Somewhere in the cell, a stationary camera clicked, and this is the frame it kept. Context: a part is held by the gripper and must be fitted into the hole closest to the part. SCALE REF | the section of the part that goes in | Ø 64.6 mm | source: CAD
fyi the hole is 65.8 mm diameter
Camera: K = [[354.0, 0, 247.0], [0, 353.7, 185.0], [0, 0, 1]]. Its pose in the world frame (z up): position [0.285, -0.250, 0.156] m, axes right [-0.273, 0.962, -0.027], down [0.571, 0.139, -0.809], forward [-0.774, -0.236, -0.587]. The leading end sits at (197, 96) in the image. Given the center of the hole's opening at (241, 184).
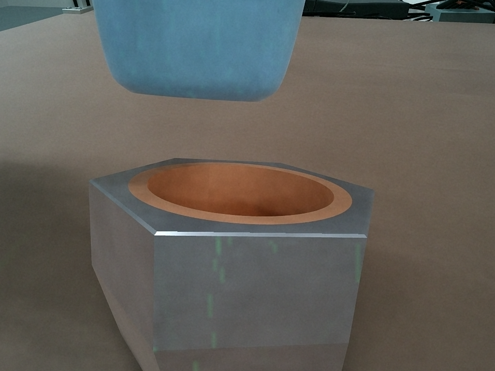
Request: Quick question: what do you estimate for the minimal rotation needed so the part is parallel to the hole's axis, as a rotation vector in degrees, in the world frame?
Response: [0, 0, 0]
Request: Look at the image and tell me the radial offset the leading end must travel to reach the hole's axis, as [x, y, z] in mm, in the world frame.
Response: [-1.5, 17.7, -0.6]
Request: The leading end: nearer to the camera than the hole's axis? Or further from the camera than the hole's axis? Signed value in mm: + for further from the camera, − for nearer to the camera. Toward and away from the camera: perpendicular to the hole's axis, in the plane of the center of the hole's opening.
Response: 4.3
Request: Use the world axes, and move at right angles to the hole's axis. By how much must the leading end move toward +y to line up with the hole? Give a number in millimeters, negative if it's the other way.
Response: 17.7
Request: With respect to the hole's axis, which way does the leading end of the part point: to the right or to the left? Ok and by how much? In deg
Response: 0°
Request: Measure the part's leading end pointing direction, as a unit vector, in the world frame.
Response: [0.37, 0.00, -0.93]
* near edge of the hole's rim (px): (247, 216)
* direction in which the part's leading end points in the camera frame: [-0.07, 0.96, 0.26]
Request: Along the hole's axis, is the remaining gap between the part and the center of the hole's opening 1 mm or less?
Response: no
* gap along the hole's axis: 29.5 mm
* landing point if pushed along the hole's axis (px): (194, 179)
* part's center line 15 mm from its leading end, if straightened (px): (199, 51)
